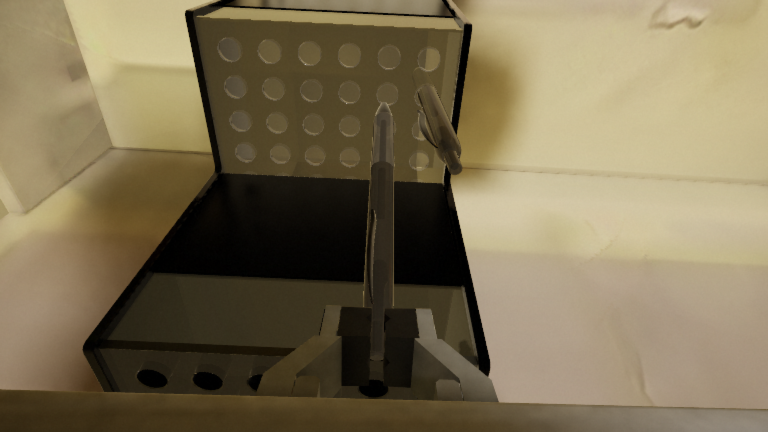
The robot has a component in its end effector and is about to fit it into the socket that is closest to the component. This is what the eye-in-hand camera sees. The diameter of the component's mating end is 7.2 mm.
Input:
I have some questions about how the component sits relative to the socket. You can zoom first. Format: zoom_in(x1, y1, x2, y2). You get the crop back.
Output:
zoom_in(340, 70, 440, 170)
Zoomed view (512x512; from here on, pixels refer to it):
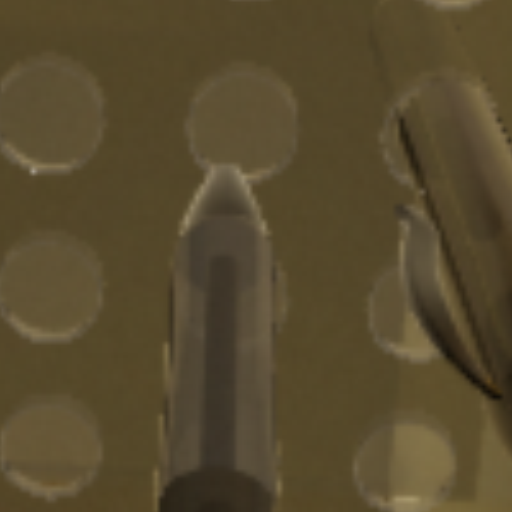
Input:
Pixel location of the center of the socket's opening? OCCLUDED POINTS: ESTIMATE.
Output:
[242, 129]
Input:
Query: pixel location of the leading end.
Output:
[226, 174]
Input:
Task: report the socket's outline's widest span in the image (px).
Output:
104 px
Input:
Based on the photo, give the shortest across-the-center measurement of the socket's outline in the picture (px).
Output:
102 px
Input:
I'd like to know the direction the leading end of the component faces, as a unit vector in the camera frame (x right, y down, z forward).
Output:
[0.02, -0.72, 0.69]
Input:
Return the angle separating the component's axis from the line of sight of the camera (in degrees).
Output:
31 degrees
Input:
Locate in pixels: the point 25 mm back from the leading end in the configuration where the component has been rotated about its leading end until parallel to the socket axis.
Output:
[219, 265]
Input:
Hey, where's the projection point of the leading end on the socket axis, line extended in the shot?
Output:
[242, 137]
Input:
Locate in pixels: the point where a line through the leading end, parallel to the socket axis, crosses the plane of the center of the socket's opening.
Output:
[226, 166]
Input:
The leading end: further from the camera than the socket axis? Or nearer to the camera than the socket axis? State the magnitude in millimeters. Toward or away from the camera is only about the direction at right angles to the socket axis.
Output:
further, 4.1 mm
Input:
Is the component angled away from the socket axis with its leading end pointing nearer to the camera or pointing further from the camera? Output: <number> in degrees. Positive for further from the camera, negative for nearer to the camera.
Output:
-12
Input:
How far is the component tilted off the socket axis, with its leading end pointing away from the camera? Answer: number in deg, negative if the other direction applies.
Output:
-12
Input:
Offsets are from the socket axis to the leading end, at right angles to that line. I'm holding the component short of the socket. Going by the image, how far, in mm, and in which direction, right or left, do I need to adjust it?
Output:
1.4 mm, right
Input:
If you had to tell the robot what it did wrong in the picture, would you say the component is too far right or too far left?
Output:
I'd say it's too far left.
